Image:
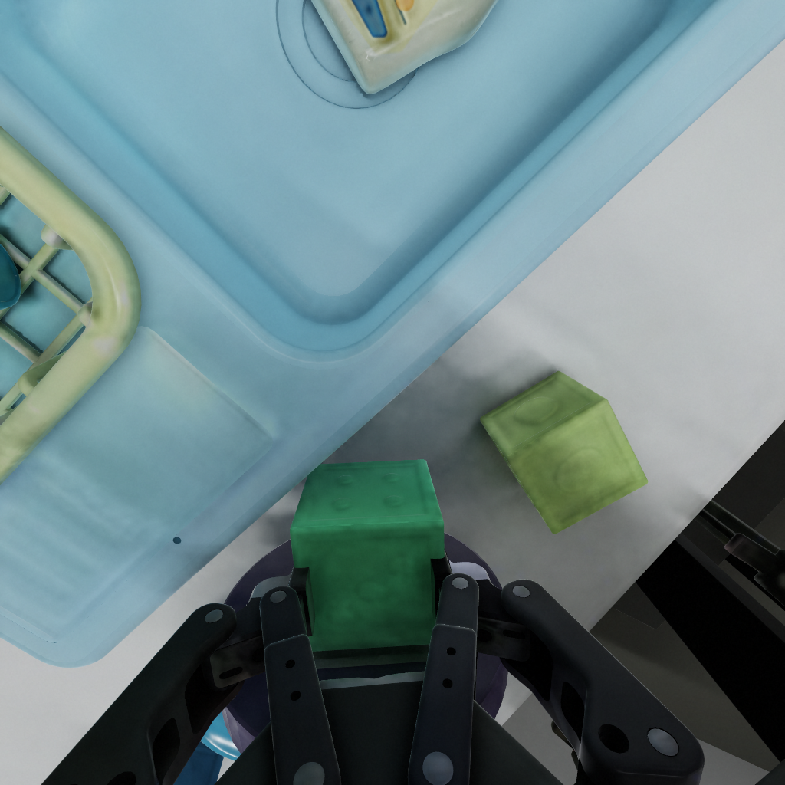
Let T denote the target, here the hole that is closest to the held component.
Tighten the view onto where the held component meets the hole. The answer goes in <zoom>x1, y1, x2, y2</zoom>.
<zoom>280, 430, 590, 740</zoom>
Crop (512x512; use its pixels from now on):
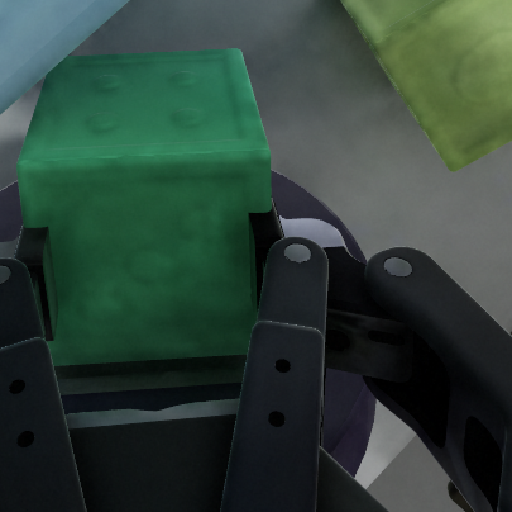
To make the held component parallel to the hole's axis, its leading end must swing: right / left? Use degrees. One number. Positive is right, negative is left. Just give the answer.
1
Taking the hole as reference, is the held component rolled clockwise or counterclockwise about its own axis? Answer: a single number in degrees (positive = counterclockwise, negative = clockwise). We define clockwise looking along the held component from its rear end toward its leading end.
0
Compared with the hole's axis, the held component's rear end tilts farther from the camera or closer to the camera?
farther
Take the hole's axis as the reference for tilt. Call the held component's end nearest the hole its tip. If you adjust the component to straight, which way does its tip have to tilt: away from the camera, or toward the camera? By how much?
Away from the camera, 3 degrees
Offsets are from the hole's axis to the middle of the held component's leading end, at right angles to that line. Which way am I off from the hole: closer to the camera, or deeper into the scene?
Closer to the camera.
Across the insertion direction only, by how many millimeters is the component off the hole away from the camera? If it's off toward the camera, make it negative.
-4 mm
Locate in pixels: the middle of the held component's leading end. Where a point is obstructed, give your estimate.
x=157, y=278
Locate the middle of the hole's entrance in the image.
x=137, y=282
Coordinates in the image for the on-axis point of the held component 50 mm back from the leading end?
x=149, y=111
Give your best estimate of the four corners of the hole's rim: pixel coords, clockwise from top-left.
x=49, y=218, x=229, y=207, x=253, y=365, x=15, y=382
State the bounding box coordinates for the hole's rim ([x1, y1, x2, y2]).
[15, 207, 253, 382]
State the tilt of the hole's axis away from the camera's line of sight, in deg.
46°
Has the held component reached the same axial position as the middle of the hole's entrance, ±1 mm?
no
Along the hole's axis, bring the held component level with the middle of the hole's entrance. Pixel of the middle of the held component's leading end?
x=158, y=292
